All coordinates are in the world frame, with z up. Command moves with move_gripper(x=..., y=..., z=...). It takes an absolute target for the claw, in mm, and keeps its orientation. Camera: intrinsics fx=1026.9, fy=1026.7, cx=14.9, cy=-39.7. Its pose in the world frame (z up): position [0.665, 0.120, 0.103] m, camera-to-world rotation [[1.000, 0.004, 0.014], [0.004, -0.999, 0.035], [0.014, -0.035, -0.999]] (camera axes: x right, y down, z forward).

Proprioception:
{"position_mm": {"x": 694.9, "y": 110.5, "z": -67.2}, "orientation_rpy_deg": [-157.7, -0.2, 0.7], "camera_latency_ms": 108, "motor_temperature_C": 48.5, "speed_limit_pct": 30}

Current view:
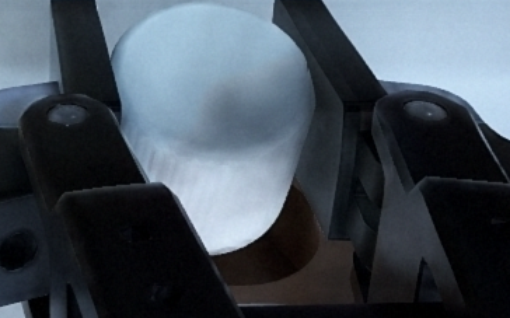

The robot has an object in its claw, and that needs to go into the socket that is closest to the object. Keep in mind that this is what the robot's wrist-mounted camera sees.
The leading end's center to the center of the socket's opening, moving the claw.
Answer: move_gripper(x=700.5, y=102.6, z=-70.2)
